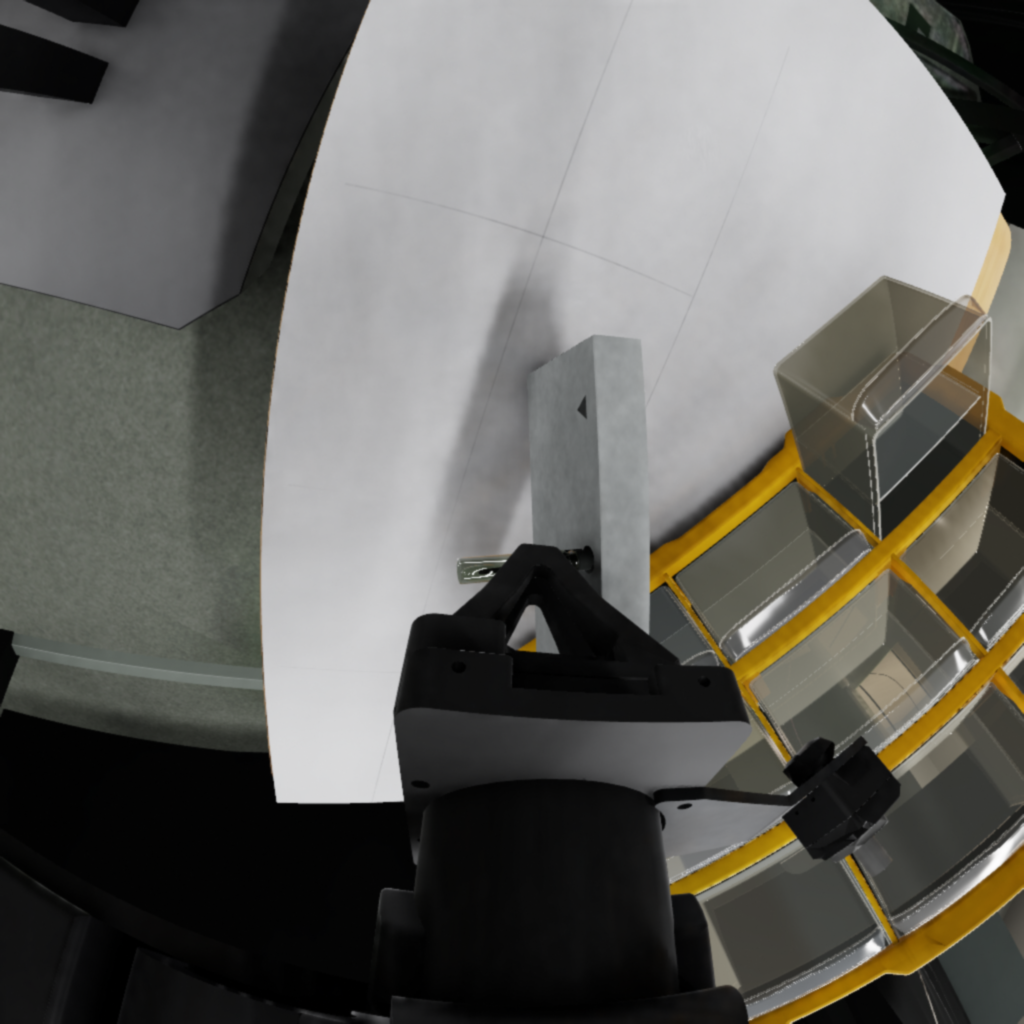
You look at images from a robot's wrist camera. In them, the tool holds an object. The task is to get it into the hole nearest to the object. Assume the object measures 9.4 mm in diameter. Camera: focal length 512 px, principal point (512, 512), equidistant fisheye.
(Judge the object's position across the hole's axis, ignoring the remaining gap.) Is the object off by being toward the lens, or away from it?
Toward the lens, 2.4 mm.
